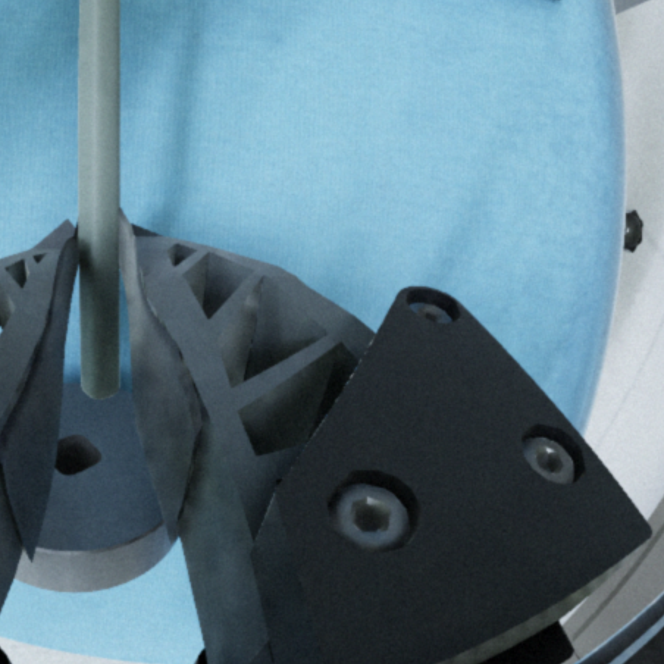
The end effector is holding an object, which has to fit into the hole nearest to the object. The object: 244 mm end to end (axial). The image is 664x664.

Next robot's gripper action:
Tilt the object's rear end 9.5 deg nearer to the camera, pivoting on its leading end. Move the object 6.5 mm to the left and 3.3 mm further from the camera. Then push it straight in.
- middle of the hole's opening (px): (72, 454)
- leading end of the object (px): (100, 392)
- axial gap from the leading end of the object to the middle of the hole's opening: 22.4 mm
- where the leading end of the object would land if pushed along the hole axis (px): (100, 463)
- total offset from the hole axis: 7.3 mm
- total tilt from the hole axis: 9.5 deg
